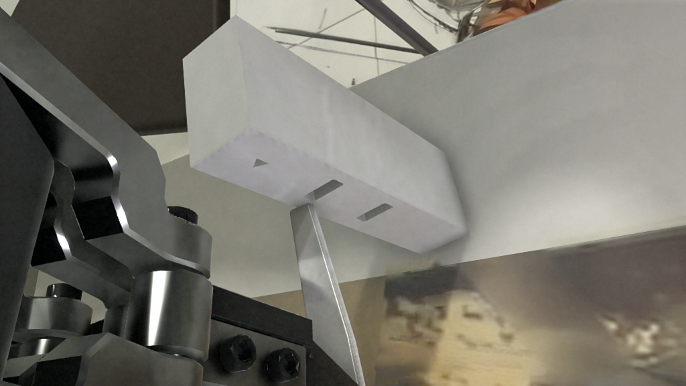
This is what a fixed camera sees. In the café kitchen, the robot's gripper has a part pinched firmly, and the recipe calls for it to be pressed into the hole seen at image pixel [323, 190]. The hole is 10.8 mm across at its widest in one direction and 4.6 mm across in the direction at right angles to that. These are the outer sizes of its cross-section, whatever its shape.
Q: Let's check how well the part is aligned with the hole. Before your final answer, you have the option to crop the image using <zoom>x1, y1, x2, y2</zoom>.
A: <zoom>200, 170, 370, 340</zoom>
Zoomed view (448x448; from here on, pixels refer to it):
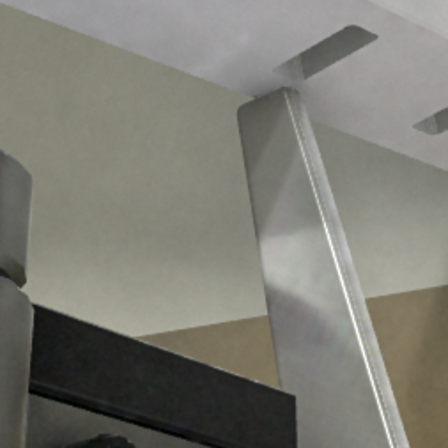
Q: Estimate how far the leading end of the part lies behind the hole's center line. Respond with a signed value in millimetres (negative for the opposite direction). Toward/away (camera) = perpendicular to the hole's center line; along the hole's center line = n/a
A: +7.5
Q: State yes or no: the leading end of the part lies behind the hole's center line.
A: yes
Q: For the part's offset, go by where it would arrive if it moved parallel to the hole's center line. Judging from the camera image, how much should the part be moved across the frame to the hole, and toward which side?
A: 6.5 mm toward the right
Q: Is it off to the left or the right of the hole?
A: left
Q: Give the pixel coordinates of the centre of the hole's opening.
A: (325, 53)
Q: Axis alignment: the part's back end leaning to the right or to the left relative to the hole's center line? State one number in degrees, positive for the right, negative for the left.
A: +2
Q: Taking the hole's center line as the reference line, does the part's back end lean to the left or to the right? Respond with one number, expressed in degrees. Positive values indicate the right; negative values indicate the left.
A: +2
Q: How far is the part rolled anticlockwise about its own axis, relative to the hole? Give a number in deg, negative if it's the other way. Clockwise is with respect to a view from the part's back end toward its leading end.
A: -11
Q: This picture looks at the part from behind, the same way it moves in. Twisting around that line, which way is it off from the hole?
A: Clockwise.
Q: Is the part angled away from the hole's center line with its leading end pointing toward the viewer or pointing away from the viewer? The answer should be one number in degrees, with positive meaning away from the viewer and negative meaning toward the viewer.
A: +3
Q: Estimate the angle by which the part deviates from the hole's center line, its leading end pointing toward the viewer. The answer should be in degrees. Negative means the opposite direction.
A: -3
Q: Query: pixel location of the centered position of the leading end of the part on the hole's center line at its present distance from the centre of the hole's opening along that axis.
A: (325, 53)
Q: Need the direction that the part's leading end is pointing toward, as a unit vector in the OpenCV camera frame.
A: [-0.22, -0.83, 0.51]
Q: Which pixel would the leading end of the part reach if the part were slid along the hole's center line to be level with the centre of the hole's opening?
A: (268, 99)
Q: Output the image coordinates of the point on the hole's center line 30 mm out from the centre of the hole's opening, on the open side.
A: (380, 340)
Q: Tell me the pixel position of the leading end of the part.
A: (268, 99)
